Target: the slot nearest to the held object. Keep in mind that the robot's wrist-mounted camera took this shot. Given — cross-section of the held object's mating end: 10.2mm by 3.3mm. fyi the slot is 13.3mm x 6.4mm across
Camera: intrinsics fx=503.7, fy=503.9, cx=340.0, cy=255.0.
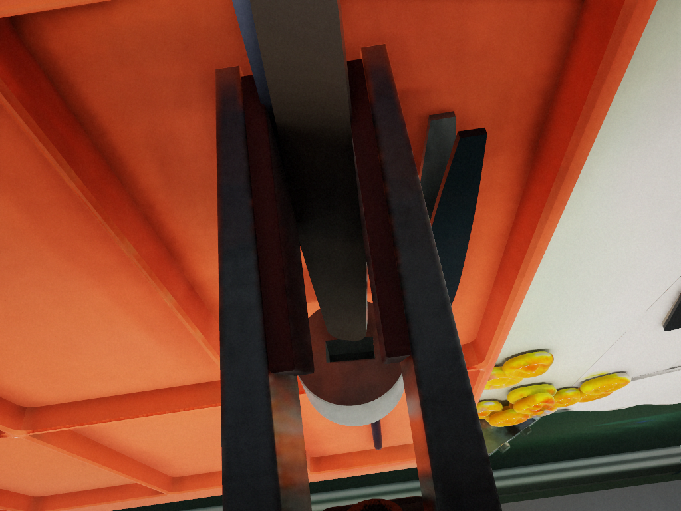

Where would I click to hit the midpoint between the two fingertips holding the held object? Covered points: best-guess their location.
(310, 108)
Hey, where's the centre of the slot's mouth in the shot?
(349, 349)
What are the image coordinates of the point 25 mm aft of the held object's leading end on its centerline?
(339, 286)
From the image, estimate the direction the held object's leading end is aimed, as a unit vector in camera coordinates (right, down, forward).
[0.09, 0.55, 0.83]
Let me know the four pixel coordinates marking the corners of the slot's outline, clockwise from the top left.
(325, 340), (372, 336), (375, 358), (326, 362)
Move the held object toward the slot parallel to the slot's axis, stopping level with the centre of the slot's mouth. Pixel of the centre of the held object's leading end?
(351, 349)
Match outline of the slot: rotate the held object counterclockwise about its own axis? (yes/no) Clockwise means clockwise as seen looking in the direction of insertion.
Yes
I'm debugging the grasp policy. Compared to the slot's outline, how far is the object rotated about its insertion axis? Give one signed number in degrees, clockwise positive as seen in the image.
11°
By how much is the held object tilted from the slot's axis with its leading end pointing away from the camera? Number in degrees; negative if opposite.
0
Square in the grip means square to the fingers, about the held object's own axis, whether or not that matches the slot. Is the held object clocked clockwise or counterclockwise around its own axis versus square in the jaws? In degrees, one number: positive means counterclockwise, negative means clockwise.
-14
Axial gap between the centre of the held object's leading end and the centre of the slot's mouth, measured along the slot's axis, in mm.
9.8 mm
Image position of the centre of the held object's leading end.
(348, 334)
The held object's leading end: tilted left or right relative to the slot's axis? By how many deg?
0°
